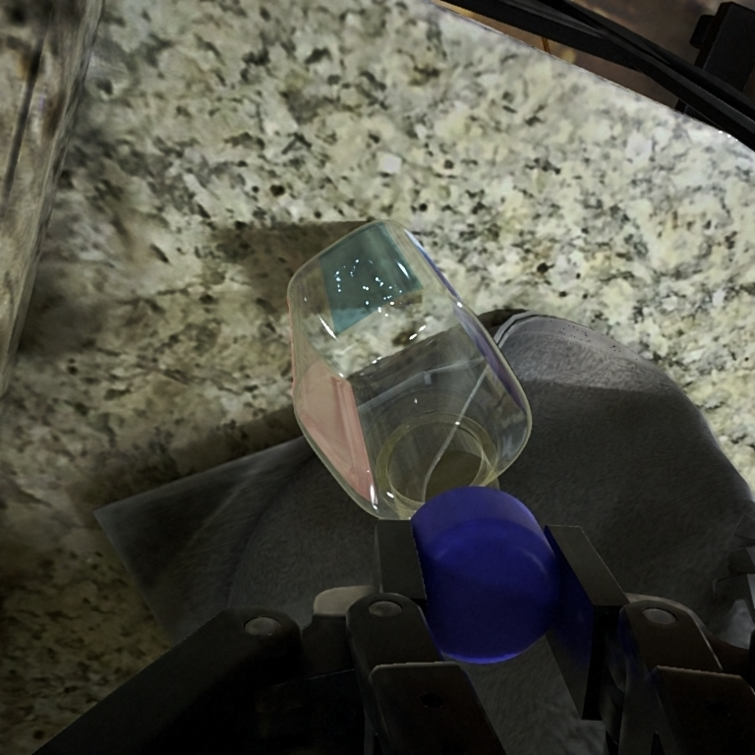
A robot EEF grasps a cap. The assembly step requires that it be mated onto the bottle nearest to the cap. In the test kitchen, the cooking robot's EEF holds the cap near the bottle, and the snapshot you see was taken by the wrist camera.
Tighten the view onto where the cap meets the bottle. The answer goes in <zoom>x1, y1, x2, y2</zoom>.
<zoom>350, 390, 610, 650</zoom>
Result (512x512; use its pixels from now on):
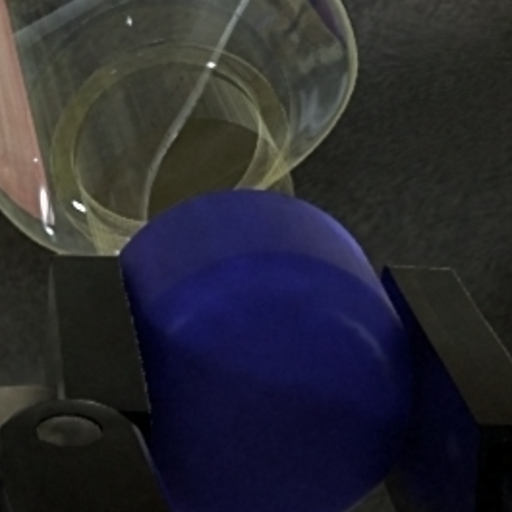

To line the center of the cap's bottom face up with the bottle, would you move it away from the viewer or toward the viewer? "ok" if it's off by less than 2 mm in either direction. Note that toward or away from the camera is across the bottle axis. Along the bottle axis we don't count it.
ok

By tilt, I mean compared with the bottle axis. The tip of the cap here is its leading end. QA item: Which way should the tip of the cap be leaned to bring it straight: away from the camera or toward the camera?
The tip should be leaned 9.0° toward the camera.

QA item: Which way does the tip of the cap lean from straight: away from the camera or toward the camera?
The tip leans 9.0° away from the camera.
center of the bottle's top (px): (193, 211)
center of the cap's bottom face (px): (237, 322)
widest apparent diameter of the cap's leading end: 287 px
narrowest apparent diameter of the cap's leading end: 260 px
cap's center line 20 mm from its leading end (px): (271, 416)
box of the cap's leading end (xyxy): [94, 187, 378, 452]
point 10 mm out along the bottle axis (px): (209, 255)
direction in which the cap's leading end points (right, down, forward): [-0.05, -0.24, 0.97]
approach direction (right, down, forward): [-0.11, -0.37, 0.92]
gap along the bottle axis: 22.9 mm
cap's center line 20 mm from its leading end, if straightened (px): (282, 441)
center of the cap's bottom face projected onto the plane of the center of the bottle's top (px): (196, 214)
